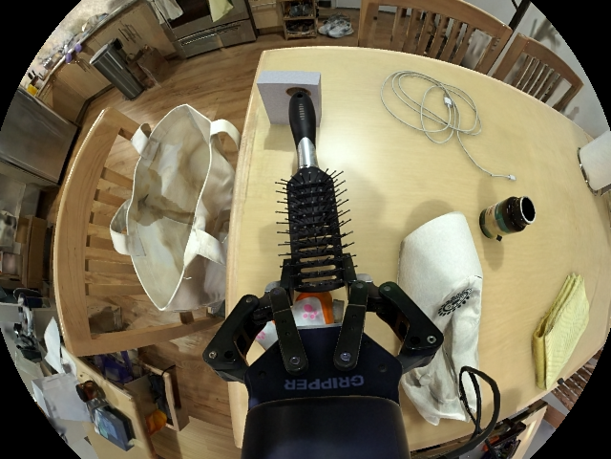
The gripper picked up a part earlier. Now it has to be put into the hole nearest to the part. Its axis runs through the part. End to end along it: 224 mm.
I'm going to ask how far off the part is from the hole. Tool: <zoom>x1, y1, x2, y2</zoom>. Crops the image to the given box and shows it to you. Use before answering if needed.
<zoom>230, 50, 330, 150</zoom>
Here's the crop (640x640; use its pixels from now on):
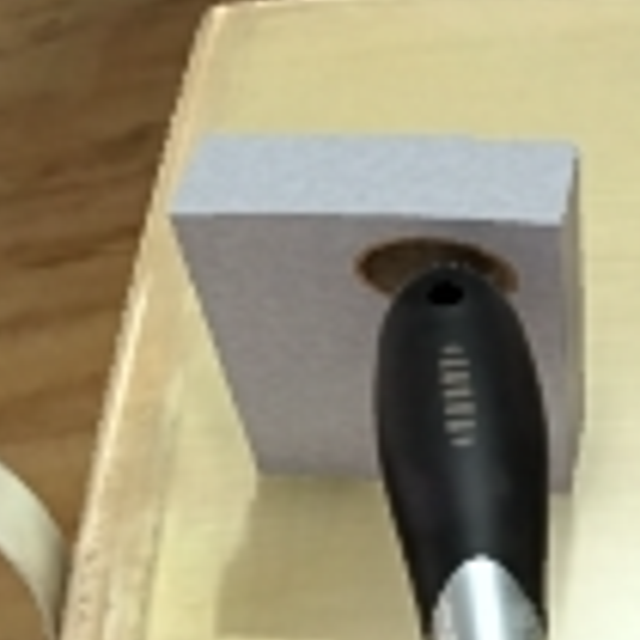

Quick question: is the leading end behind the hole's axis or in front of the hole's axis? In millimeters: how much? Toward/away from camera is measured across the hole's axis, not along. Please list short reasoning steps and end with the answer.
Leading end at (442, 270), hole at (435, 273)
Gap along the axis ≈ 3.8 mm
Pushed straight in, it lands at (445, 258)
Its miss has a component of 17.6 px toward the viewer
Scale that way ≈ 3.44 px/mm
Offset = 17.6 / 3.44 = 5.1 mm
Answer: 5.1 mm in front

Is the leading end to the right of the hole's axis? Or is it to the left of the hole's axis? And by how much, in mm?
1.1 mm right

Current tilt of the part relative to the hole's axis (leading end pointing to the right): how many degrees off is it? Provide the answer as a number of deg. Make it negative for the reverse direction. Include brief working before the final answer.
Leading end at (442, 270)
50 mm back along its center line: (469, 464)
If it were straight, that would be at (388, 467)
The difference has a component of 76.4 px to the right
At about 5.83 px/mm, that's 76.4 / 5.83 = 13.1 mm
Its rear end leans asin(13.1 / 50) = 15° that way, so its leading end points to the left
Answer: -15

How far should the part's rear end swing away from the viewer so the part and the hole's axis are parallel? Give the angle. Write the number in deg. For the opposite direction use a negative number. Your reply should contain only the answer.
5

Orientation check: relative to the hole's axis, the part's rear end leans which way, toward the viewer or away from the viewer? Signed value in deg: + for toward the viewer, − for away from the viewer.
5

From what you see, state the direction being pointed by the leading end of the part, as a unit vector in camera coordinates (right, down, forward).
[-0.11, -0.98, 0.19]

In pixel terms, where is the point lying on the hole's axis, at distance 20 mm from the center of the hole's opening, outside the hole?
(415, 344)

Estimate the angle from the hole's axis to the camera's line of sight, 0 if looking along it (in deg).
46
